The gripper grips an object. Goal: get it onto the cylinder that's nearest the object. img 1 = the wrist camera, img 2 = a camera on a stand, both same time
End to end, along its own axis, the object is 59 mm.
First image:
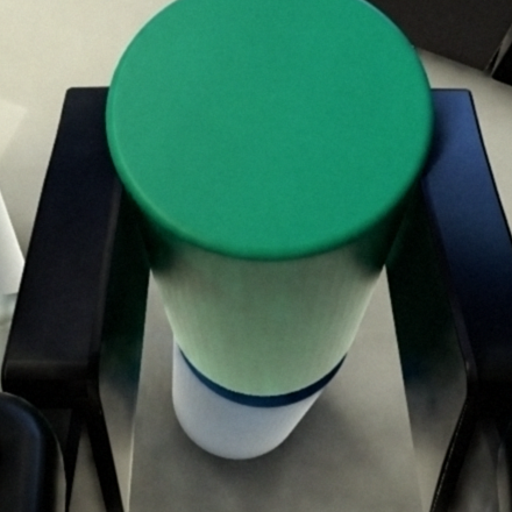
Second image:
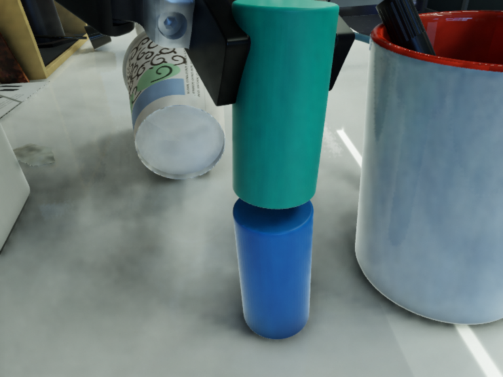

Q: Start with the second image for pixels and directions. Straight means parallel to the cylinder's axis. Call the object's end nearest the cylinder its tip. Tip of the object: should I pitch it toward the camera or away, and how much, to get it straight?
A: Away, 3°
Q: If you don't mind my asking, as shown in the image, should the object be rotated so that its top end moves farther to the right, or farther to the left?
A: Its top end should move 4° farther to the left.
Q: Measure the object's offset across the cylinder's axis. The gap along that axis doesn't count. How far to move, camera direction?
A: 0.7 mm toward the camera.
